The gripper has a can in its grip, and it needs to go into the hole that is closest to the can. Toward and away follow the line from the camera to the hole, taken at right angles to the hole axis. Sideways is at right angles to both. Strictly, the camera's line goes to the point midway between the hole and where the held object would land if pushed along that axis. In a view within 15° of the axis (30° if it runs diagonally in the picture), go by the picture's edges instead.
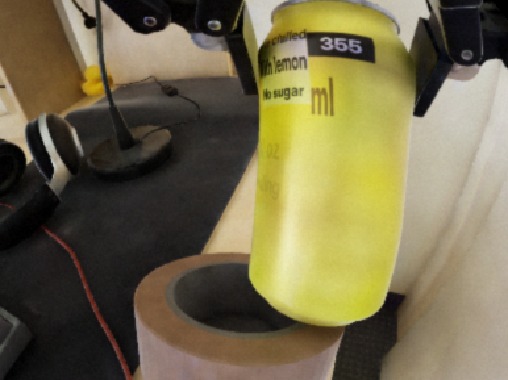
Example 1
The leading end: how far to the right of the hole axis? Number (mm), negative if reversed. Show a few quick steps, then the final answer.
Leading end at (313, 296), hole at (242, 291)
Gap along the axis ≈ 2.2 mm
Pushed straight in, it lands at (312, 300)
Its miss has a component of 71.1 px to the right
Scale that way ≈ 2.06 px/mm
Offset = 71.1 / 2.06 = 34.5 mm
=> 34.5

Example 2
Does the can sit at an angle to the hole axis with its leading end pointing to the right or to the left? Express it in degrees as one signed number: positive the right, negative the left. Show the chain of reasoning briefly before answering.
Leading end at (313, 296)
50 mm back along its center line: (332, 189)
If it were straight, that would be at (330, 189)
The difference has a component of 2.3 px to the right
At about 2.31 px/mm, that's 2.3 / 2.31 = 1.0 mm
Its rear end leans asin(1.0 / 50) = 1° that way, so its leading end points to the left
=> -1

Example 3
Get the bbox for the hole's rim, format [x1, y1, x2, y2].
[173, 263, 310, 333]

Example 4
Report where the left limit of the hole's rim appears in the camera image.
(177, 280)

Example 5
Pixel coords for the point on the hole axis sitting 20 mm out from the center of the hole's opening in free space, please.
(245, 252)

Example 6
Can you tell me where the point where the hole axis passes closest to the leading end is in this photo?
(242, 287)
